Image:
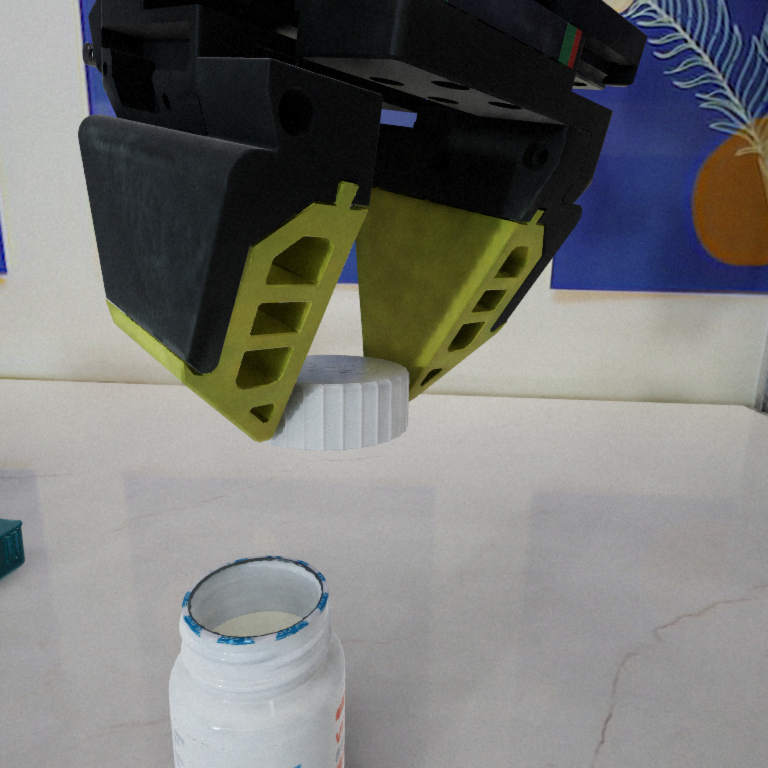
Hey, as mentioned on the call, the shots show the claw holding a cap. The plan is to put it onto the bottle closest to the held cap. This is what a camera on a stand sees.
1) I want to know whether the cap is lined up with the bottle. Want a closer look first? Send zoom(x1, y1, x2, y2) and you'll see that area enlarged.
zoom(80, 328, 520, 768)
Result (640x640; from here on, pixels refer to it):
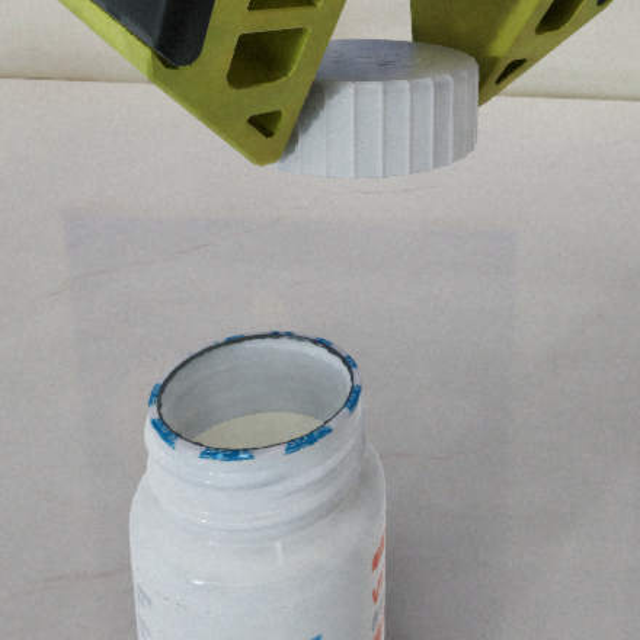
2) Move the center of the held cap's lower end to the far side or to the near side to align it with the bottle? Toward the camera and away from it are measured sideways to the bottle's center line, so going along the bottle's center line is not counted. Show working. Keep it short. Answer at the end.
Lower end at (360, 140), bottle at (258, 384)
Gap along the axis ≈ 38.8 mm
Pushed straight on, it lands at (361, 333)
Its miss has a component of 42.2 px to the far side
Scale that way ≈ 3.11 px/mm
Offset = 42.2 / 3.11 = 13.6 mm
Answer: Near side
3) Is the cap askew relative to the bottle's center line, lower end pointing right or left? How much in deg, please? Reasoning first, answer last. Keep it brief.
Lower end at (360, 140)
10 mm back along its center line: (360, 86)
If it were straight, that would be at (360, 86)
The difference has a component of 0.2 px right
At about 5.64 px/mm, that's 0.2 / 5.64 = 0.0 mm
Its rear end leans asin(0.0 / 10) = 0° that way
Answer: 0°
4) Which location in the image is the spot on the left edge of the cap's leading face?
(240, 143)
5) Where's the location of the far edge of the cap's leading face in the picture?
(353, 110)
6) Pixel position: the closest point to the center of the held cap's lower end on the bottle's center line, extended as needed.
(249, 169)
